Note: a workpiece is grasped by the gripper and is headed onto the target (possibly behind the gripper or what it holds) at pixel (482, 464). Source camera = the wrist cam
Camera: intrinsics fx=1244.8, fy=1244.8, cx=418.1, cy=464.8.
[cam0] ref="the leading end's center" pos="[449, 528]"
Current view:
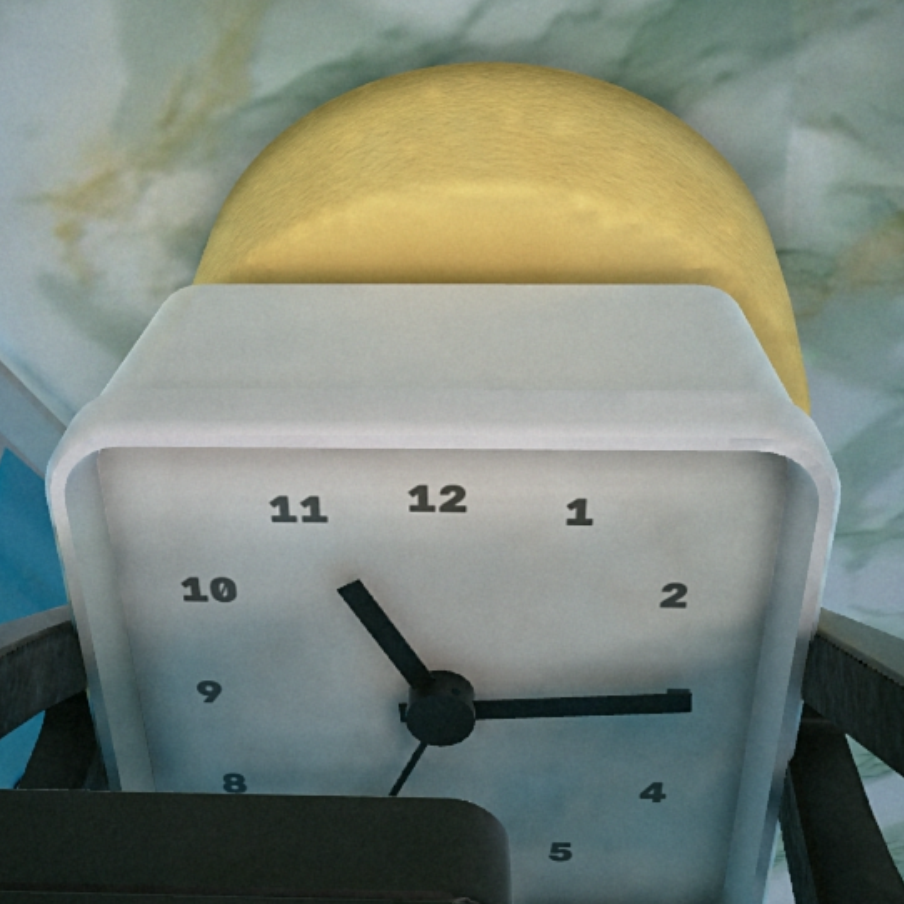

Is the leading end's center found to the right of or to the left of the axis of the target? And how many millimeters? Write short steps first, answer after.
Leading end at [449, 528], target at [482, 464]
Gap along the axis ≈ 19.9 mm
Pushed straight on, it lands at [454, 434]
Its miss has a component of 29.1 px left
Scale that way ≈ 6.37 px/mm
Offset = 29.1 / 6.37 = 4.6 mm
=> 4.6 mm left

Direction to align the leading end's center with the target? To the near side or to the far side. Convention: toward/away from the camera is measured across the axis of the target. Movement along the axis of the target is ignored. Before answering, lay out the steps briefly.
Leading end at [449, 528], target at [482, 464]
Gap along the axis ≈ 19.9 mm
Pushed straight on, it lands at [454, 434]
Its miss has a component of 29.1 px to the near side
Scale that way ≈ 4.59 px/mm
Offset = 29.1 / 4.59 = 6.3 mm
=> far side

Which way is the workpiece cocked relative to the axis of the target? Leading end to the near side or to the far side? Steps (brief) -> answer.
Leading end at [449, 528]
30 mm back along its center line: [443, 664]
If it were straight, that would be at [440, 702]
The difference has a component of 32.9 px to the near side
At about 4.7 px/mm, that's 32.9 / 4.7 = 7.0 mm
Its tail end leans asin(7.0 / 30) = 13° that way, so its leading end points to the far side
=> far side

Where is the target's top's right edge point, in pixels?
[801, 477]

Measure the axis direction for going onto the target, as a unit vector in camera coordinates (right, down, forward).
[0.06, -0.70, 0.71]

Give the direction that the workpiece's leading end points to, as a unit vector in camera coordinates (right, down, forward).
[0.05, -0.52, 0.86]

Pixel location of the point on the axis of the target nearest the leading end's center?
[479, 558]
